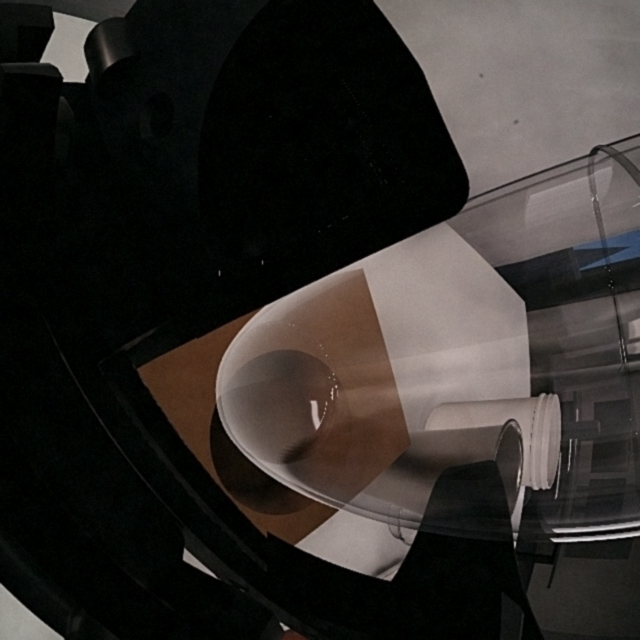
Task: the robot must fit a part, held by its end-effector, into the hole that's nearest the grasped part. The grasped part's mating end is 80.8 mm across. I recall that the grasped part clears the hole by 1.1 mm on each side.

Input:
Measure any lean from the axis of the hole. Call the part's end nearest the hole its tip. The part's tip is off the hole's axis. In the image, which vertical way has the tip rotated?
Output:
Down
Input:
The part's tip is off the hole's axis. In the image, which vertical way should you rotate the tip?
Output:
Up
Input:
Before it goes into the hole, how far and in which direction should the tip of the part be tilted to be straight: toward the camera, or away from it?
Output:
2° away from the camera
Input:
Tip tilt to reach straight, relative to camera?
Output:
2° away from the camera.
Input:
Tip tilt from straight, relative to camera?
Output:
2° toward the camera.
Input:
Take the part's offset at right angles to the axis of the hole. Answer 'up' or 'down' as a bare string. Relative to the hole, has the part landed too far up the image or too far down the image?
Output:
up
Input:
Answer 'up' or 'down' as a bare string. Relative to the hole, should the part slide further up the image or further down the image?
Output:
down
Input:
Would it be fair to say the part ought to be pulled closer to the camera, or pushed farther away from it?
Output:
pushed
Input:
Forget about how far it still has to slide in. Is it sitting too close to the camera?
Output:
Yes
